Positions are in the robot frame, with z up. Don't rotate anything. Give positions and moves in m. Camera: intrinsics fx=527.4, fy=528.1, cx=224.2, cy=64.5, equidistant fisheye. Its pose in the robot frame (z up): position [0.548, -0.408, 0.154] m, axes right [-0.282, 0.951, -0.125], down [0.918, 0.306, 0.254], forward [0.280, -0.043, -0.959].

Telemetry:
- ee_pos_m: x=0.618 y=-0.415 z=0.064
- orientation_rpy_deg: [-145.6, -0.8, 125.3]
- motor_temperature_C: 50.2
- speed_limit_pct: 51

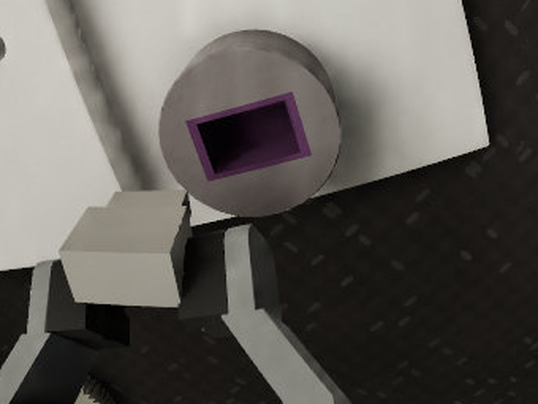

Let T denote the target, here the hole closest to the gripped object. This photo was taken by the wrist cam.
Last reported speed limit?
51%
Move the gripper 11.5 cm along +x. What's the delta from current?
x=0.115 y=0.000 z=0.000
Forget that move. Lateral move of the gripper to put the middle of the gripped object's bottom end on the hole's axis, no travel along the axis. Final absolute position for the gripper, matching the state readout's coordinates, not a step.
x=0.607 y=-0.399 z=0.064
